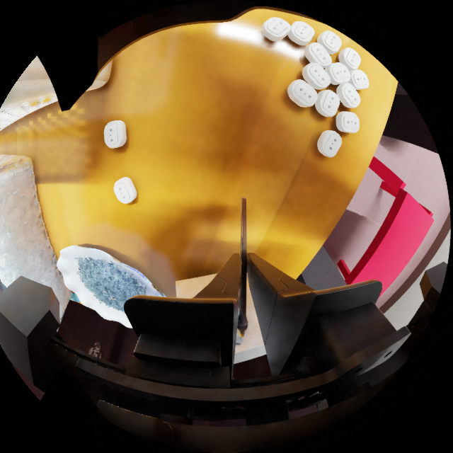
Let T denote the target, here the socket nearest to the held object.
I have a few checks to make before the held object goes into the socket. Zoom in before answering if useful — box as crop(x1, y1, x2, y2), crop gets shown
crop(180, 260, 280, 360)
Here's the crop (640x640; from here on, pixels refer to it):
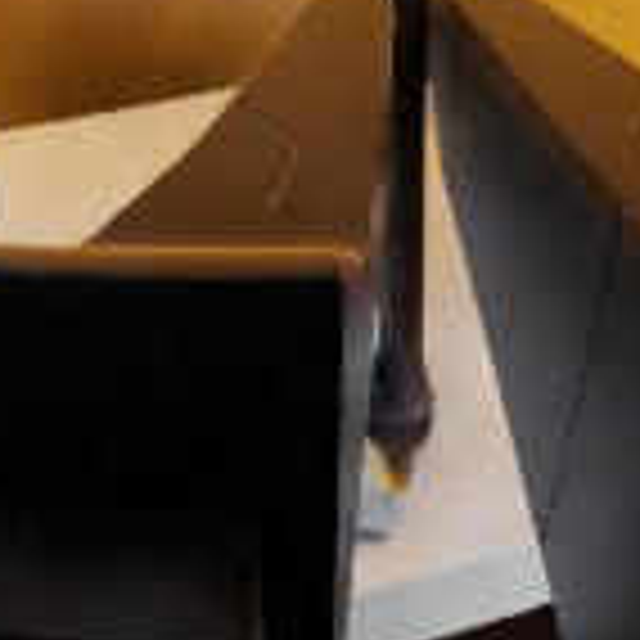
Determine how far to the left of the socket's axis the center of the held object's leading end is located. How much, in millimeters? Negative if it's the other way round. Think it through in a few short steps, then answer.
Leading end at (395, 482), socket at (366, 511)
Gap along the axis ≈ 2.9 mm
Pushed straight in, it lands at (394, 489)
Its miss has a component of 27.3 px right
Scale that way ≈ 7.79 px/mm
Offset = 27.3 / 7.79 = 3.5 mm
Final answer: -3.5
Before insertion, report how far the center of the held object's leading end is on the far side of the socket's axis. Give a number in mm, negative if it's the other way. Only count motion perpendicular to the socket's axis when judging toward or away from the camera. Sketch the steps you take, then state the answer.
Leading end at (395, 482), socket at (366, 511)
Gap along the axis ≈ 2.9 mm
Pushed straight in, it lands at (394, 489)
Its miss has a component of 21.5 px to the far side
Scale that way ≈ 6.81 px/mm
Offset = 21.5 / 6.81 = 3.2 mm
Final answer: 3.2
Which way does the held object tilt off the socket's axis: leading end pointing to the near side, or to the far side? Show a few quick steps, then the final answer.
If it were straight, the held object would be seen about 22° from end-on
It's seen about 43° from end-on
Its rear end leans 43 - 22 = 21° to the far side, so its leading end points to the near side
Final answer: near side
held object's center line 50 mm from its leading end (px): (405, 161)
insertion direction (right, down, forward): [0.05, 0.84, 0.54]
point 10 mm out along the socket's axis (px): (366, 484)
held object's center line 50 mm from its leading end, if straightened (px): (406, 287)
